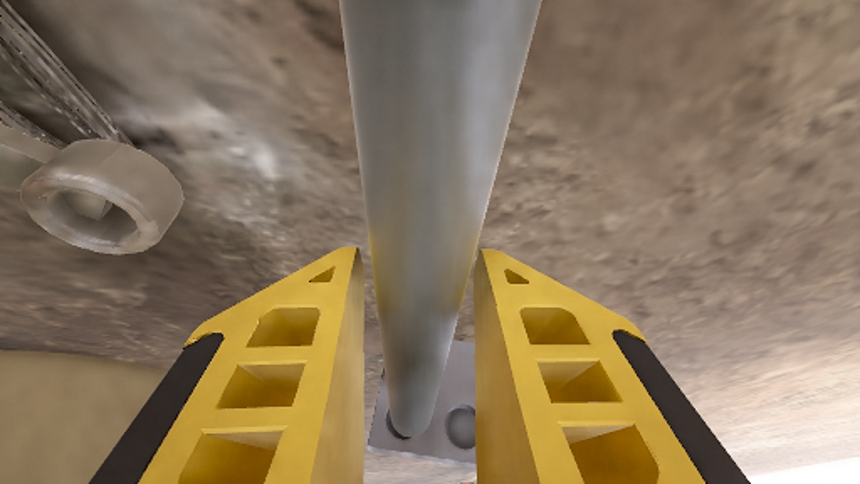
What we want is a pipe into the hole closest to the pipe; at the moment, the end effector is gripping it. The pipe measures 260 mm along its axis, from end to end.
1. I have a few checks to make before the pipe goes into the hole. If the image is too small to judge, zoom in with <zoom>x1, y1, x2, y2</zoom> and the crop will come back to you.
<zoom>330, 314, 500, 484</zoom>
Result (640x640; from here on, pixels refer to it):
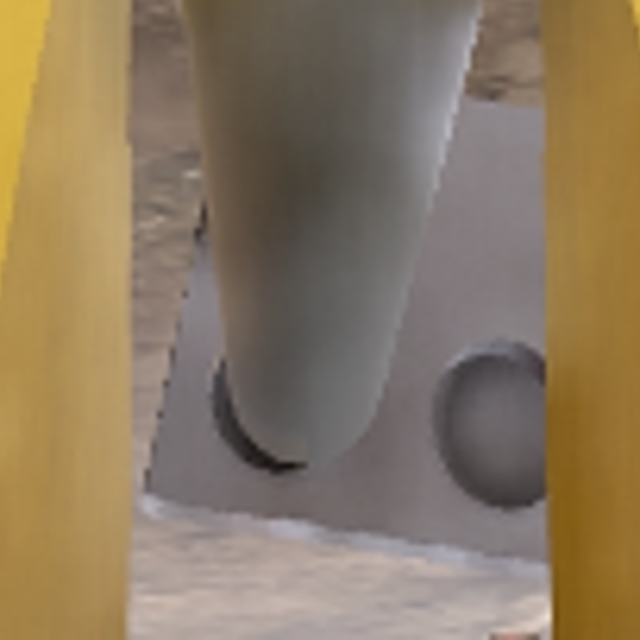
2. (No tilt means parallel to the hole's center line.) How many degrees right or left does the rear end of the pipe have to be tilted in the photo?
3° right.
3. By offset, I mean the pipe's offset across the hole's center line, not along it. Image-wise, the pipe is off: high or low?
Low
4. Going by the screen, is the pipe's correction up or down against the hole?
The correction is up on the screen.
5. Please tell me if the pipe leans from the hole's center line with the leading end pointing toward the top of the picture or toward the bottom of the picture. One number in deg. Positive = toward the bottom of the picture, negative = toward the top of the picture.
-2
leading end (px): x=306, y=370
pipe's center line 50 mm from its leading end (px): x=312, y=280
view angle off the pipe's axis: 12°
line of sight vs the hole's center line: 14°
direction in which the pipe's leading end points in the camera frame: [-0.06, 0.62, 0.78]
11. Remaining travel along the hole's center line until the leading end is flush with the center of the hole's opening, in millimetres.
Unclear from nearly end-on: roughly 19 to 47 mm. A side view would help.
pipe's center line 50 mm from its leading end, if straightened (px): x=331, y=266
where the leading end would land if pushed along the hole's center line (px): x=295, y=417
